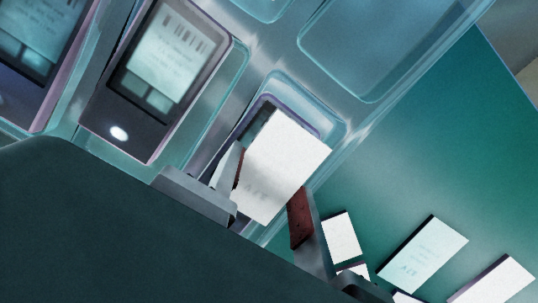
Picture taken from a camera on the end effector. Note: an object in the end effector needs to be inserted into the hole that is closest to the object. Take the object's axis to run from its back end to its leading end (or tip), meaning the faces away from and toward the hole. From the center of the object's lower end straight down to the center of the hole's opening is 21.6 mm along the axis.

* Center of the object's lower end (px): [270, 170]
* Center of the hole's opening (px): [261, 157]
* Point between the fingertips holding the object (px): [266, 176]
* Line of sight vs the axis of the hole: 20°
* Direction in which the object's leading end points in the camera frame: [-0.06, -0.36, 0.93]
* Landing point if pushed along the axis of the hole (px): [268, 158]
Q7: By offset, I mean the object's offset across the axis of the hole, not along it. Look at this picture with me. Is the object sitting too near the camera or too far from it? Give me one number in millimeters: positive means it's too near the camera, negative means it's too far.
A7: -1.3 mm
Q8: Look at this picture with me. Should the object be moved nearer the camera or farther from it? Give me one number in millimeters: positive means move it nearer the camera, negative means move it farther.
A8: +1.3 mm
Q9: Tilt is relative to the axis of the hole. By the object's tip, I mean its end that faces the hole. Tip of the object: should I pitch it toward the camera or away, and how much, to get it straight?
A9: Away, 3°
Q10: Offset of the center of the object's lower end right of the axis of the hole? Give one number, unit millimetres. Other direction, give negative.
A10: 5.1
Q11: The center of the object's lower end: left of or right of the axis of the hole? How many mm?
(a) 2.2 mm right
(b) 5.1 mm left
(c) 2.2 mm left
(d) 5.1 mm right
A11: d
